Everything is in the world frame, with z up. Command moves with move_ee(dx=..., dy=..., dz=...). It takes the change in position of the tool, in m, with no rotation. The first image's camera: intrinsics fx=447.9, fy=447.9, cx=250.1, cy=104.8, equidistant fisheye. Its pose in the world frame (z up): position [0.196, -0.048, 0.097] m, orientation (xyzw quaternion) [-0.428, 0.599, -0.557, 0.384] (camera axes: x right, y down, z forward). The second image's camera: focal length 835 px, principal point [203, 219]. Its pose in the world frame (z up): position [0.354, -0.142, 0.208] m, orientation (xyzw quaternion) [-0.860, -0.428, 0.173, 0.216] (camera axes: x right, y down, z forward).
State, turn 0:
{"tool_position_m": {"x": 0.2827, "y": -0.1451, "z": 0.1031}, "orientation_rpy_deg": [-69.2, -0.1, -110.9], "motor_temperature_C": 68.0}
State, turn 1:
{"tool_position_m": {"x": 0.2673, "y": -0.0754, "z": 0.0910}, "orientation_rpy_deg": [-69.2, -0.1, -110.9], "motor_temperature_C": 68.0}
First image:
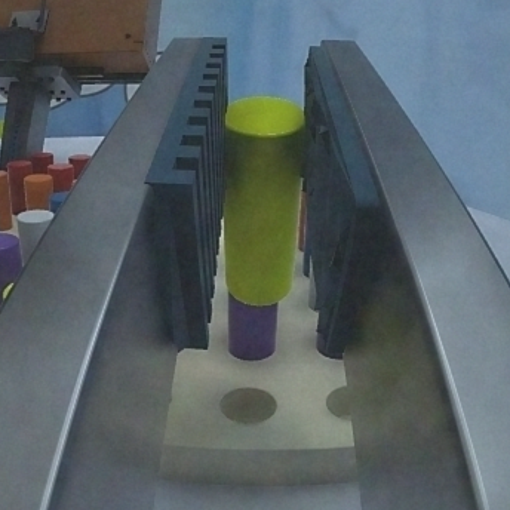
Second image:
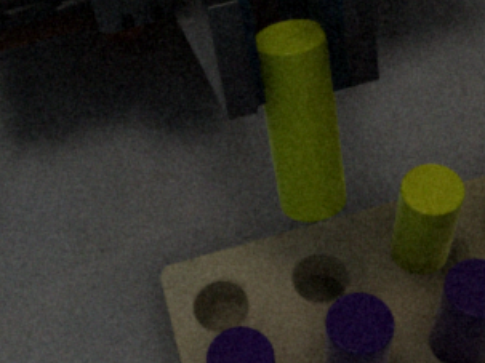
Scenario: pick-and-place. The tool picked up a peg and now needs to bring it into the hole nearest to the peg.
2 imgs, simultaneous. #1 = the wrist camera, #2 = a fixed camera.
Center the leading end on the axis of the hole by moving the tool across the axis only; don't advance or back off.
move_ee(dx=0.0006, dy=0.0017, dz=0.0000)

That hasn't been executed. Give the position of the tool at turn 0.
{"x": 0.2827, "y": -0.1451, "z": 0.1031}

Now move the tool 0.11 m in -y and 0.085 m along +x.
move_ee(dx=0.0850, dy=-0.1100, dz=0.0000)

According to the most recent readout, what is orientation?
[-69.2, -0.1, -110.9]
